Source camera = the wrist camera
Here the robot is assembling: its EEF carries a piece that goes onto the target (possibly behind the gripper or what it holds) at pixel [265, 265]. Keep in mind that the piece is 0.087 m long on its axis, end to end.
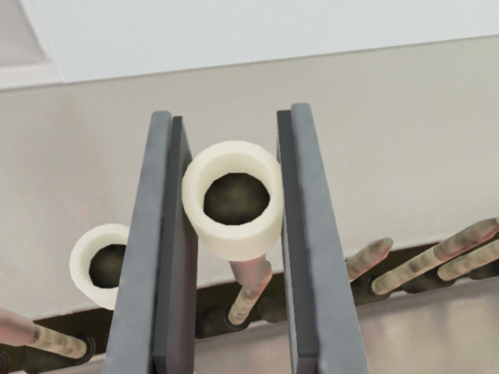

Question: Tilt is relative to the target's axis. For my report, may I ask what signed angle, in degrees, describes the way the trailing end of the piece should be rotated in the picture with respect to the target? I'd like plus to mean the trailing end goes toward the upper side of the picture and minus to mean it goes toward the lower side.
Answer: +2°

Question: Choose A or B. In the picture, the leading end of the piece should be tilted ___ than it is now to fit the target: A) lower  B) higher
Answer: A

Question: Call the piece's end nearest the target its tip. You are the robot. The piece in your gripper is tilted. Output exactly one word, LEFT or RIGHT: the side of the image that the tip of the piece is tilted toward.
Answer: RIGHT

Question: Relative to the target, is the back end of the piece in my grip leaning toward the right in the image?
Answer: No

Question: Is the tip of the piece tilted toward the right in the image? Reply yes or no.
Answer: yes

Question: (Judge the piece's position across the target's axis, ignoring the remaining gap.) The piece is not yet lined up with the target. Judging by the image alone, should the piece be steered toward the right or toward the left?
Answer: Toward the right

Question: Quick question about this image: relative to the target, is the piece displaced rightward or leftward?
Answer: It's displaced leftward.

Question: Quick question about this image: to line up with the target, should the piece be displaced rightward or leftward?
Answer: It should be displaced rightward.

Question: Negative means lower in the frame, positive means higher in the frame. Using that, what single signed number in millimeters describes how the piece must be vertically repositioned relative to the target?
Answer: +3.4 mm
